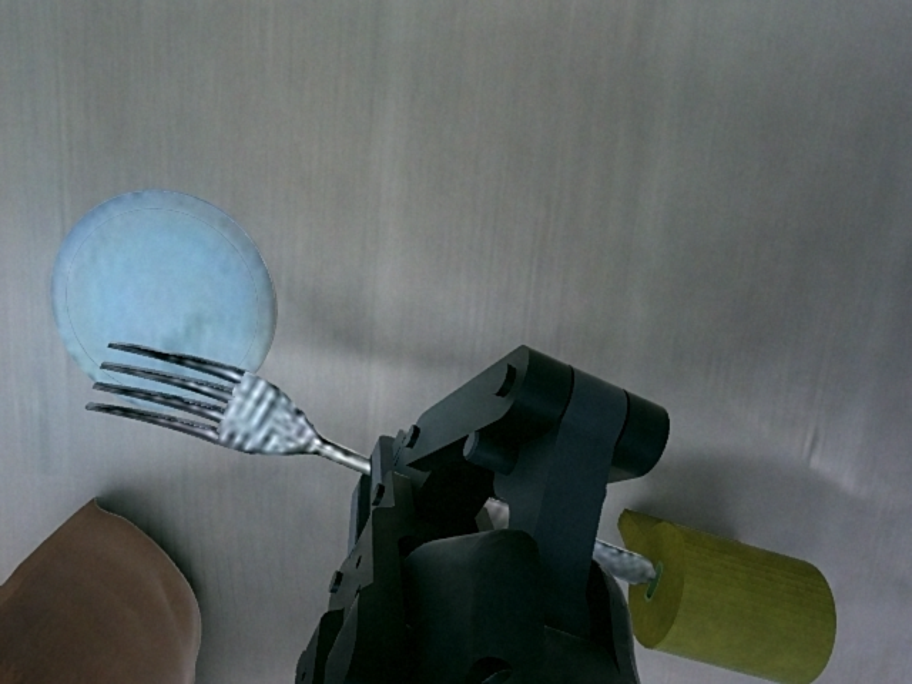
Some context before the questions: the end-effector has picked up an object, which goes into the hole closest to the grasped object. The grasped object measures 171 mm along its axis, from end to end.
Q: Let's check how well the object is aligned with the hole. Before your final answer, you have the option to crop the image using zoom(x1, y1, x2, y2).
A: zoom(570, 520, 720, 670)
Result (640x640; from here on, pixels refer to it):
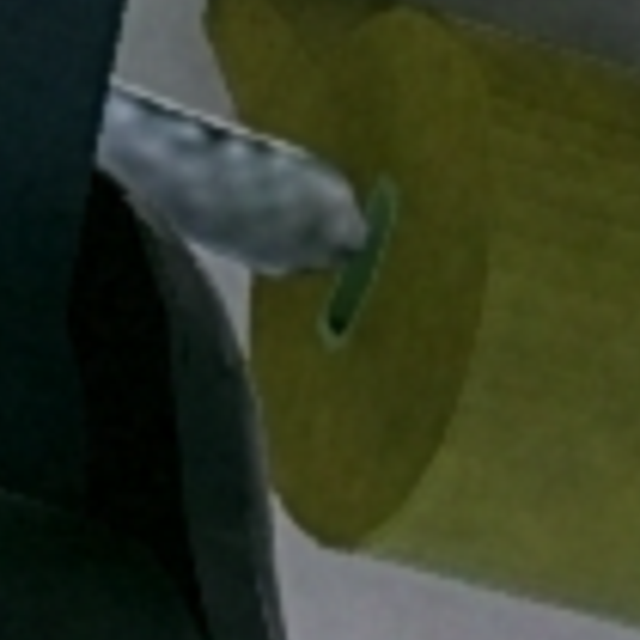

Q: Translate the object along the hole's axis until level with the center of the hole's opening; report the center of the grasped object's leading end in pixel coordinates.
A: (385, 251)

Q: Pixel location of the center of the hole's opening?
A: (360, 267)

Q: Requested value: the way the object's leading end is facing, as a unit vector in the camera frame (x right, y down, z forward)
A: [0.90, 0.40, 0.18]

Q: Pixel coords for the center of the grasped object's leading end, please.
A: (356, 243)

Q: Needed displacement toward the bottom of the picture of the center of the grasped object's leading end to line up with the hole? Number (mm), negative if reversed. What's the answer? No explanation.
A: 2

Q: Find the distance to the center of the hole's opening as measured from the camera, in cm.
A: 23.3 cm

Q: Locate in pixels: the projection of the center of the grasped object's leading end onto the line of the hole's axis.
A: (332, 259)

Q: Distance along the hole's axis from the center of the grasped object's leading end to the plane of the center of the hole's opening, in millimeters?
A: 2 mm

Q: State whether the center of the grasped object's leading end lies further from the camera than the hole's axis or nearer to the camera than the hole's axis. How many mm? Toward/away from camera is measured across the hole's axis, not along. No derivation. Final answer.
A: Nearer, 4 mm

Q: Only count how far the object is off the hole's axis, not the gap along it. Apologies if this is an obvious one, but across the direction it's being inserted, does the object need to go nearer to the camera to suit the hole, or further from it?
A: further

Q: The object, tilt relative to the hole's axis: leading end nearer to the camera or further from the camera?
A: Further

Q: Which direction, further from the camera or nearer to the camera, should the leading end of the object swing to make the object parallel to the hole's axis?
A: Nearer

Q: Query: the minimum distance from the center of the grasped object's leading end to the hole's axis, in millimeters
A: 4 mm
